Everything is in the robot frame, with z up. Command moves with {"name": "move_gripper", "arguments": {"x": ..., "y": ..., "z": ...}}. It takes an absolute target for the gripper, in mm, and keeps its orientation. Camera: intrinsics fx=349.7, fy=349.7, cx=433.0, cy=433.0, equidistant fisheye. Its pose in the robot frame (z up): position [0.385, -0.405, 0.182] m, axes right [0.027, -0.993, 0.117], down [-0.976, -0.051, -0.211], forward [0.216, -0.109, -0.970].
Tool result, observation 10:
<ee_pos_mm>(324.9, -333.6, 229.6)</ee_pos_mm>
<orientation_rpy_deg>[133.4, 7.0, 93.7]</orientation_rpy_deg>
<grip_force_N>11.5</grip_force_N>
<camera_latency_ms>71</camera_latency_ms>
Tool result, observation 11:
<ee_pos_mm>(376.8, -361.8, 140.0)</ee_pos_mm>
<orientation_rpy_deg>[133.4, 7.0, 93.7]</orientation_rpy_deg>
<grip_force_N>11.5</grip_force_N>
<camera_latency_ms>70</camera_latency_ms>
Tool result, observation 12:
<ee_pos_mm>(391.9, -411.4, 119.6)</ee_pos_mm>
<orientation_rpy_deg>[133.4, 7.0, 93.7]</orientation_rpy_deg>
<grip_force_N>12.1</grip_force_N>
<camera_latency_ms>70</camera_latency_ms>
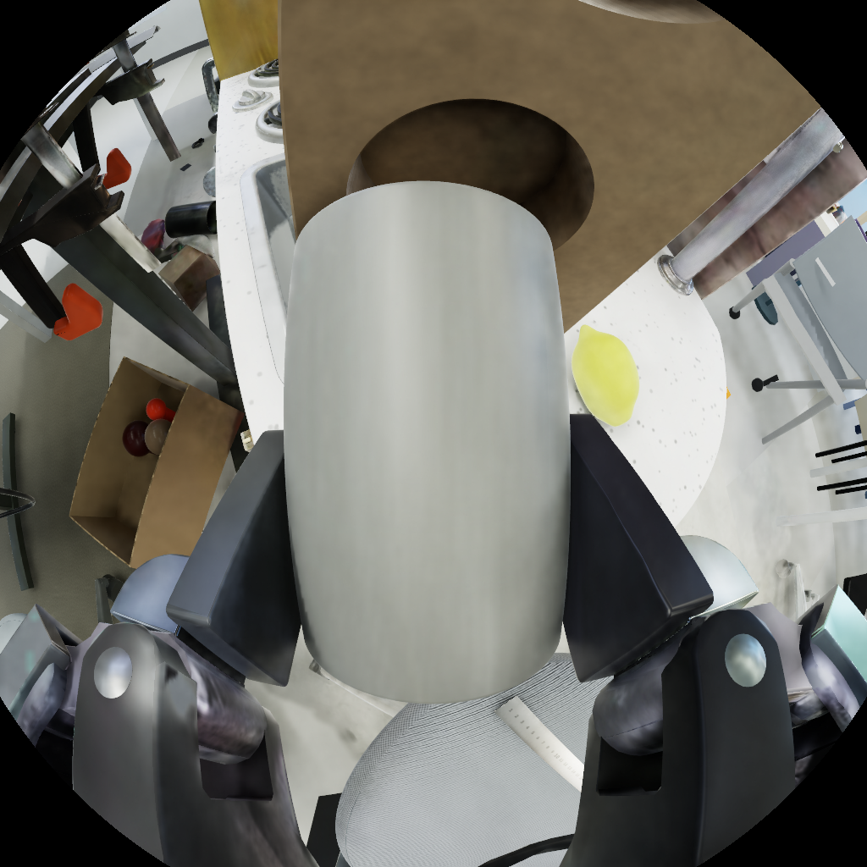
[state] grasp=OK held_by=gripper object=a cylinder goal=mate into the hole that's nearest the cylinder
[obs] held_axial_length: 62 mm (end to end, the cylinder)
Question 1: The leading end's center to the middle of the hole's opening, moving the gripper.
{"name": "move_gripper", "arguments": {"x": 402.6, "y": -419.4, "z": 124.2}}

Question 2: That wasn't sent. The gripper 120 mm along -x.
{"name": "move_gripper", "arguments": {"x": 271.9, "y": -411.4, "z": 119.6}}

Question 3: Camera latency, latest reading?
70 ms
